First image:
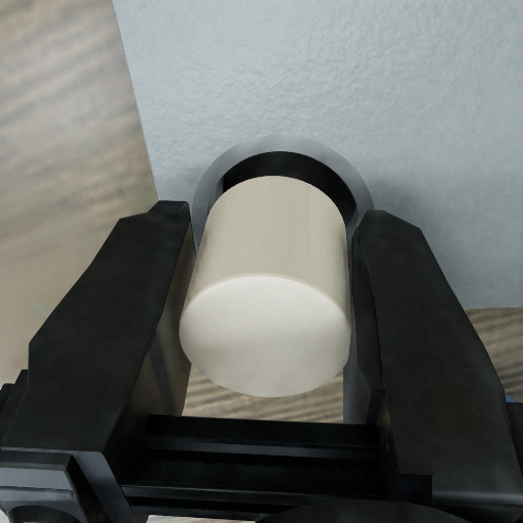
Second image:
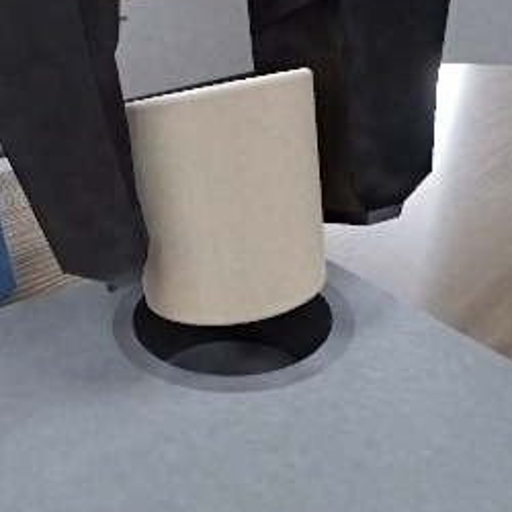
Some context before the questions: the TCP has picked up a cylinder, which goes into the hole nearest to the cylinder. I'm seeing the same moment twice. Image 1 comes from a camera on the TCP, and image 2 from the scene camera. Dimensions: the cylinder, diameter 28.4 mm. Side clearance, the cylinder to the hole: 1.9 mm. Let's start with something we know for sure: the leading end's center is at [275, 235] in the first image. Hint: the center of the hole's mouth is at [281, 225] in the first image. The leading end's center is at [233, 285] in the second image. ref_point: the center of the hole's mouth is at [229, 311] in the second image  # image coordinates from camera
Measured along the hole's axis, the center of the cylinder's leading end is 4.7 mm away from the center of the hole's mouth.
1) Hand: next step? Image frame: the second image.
Tilt the cylinder's back end 6.7 degrees right and 7.8 degrees toward the camera, pivoting on its leading end. Then push it straight in.
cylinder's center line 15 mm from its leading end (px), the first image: [270, 283]
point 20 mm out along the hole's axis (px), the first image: [270, 272]
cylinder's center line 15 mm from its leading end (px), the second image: [220, 193]
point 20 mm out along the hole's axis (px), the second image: [227, 195]
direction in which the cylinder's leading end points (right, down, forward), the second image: [0.18, 0.91, 0.36]
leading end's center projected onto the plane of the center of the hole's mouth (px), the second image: [234, 310]
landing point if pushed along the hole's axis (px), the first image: [277, 226]
